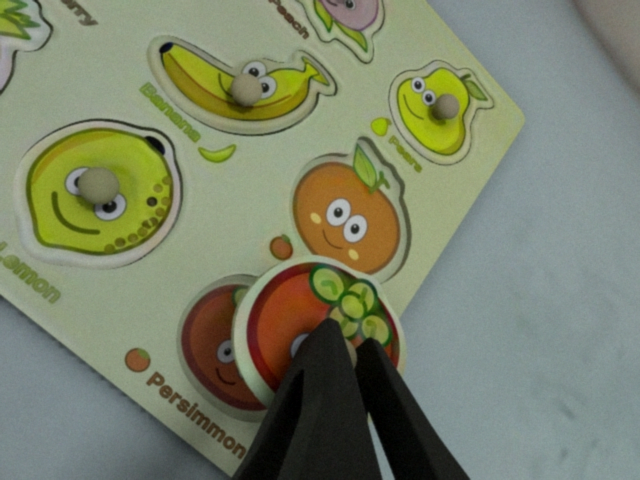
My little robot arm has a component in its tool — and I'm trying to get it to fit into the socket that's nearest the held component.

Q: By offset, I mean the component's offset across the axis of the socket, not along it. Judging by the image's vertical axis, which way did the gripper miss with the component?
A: Up

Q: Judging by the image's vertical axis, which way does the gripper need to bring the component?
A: Down

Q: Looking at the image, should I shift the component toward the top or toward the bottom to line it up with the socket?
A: Shift it toward the bottom of the image.

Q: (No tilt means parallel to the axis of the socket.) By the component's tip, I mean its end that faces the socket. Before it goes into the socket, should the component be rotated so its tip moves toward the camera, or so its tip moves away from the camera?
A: It should be rotated so its tip moves toward the camera.

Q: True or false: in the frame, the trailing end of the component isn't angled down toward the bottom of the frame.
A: False

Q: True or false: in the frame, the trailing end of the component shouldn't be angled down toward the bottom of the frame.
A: True

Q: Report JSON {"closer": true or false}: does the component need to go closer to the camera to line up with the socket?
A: {"closer": true}

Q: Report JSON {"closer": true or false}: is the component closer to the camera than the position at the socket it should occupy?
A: {"closer": false}
